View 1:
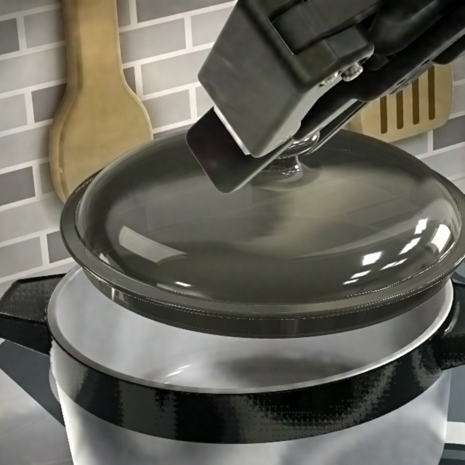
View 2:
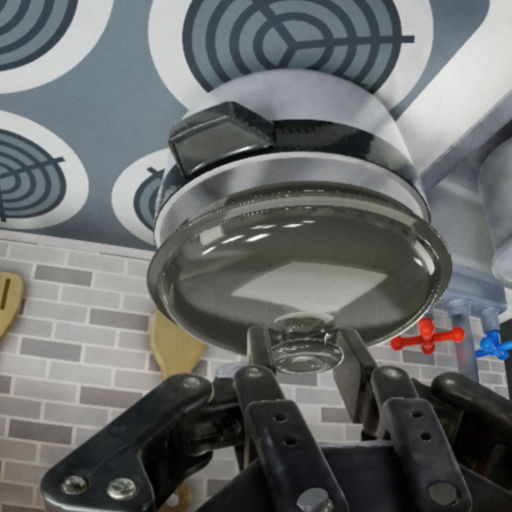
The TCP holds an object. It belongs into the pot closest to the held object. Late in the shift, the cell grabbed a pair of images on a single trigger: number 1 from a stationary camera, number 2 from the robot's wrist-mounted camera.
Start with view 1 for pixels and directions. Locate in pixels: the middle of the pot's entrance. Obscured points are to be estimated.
(249, 293)
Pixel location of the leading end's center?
(267, 246)
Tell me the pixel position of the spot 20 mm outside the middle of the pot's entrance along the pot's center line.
(245, 233)
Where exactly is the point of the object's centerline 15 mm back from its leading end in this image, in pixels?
(268, 200)
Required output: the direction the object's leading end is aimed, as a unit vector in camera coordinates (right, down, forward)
[0.00, 0.90, 0.45]
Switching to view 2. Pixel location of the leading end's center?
(299, 274)
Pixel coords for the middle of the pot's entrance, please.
(293, 247)
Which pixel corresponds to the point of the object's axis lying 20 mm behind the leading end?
(302, 317)
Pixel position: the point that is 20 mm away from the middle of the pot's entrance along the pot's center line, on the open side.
(295, 287)
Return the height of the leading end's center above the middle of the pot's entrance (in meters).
0.018
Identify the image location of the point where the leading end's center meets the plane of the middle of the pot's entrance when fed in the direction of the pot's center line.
(297, 236)
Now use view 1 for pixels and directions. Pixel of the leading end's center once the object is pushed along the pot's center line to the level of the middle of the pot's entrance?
(270, 300)
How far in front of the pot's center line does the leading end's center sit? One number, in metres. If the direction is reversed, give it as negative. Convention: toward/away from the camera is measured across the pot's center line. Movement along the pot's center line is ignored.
+0.006
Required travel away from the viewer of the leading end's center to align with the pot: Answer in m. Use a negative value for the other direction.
+0.006
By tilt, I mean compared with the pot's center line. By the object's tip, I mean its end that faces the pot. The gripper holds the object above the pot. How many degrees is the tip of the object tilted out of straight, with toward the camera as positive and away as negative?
-3°
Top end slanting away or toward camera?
toward
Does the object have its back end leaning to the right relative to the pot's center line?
Yes
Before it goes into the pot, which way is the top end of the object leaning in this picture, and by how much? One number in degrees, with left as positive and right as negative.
-3°
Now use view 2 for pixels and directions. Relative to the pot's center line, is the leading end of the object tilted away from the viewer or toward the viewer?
Away
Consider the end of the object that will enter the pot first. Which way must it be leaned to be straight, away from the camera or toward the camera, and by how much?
Toward the camera, 4°
